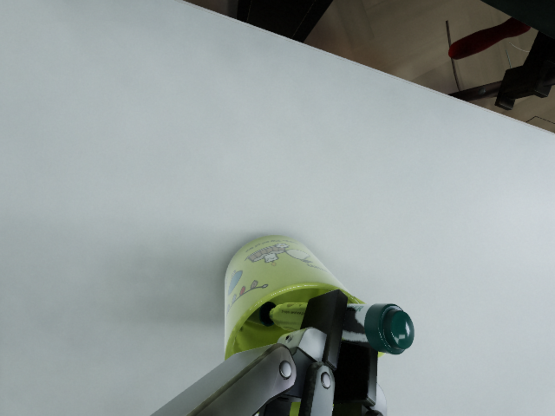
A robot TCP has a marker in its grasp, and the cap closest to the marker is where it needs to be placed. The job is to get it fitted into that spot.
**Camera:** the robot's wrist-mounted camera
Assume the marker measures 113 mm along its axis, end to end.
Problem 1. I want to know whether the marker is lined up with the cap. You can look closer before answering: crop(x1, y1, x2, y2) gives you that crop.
crop(220, 270, 320, 370)
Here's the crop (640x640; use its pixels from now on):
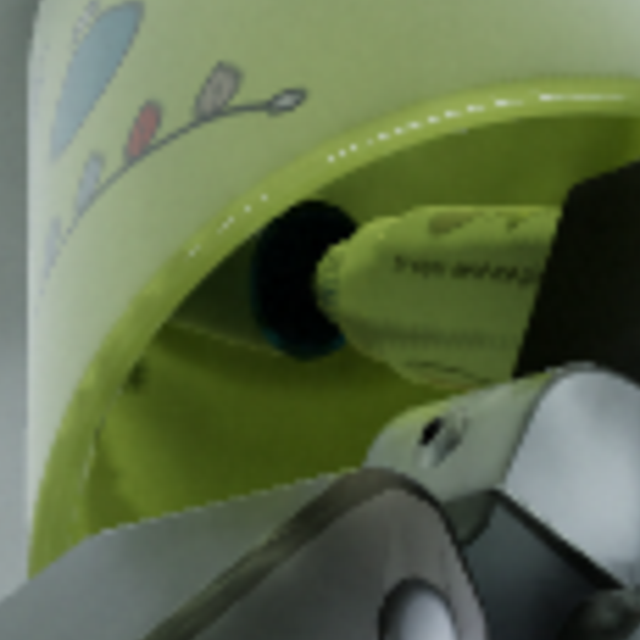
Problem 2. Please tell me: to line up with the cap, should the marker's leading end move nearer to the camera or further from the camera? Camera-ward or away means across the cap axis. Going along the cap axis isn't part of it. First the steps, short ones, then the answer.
Leading end at (318, 280), cap at (312, 279)
Gap along the axis ≈ 5.6 mm
Pushed straight in, it lands at (292, 277)
Its miss has a component of 20.0 px nearer to the camera
Scale that way ≈ 7.08 px/mm
Offset = 20.0 / 7.08 = 2.8 mm
Final answer: further
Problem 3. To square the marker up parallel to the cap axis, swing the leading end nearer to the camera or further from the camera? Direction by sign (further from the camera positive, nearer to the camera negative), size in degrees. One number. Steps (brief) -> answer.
Leading end at (318, 280)
30 mm back along its center line: (460, 296)
If it were straight, that would be at (482, 297)
The difference has a component of 21.0 px nearer to the camera
At about 7.75 px/mm, that's 21.0 / 7.75 = 2.7 mm
Its back end leans asin(2.7 / 30) = 5° that way, so its leading end points further from the camera
Final answer: -5
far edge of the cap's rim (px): (364, 284)
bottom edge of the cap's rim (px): (305, 348)
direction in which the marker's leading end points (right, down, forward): [-0.50, 0.26, 0.82]
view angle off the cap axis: 34 deg
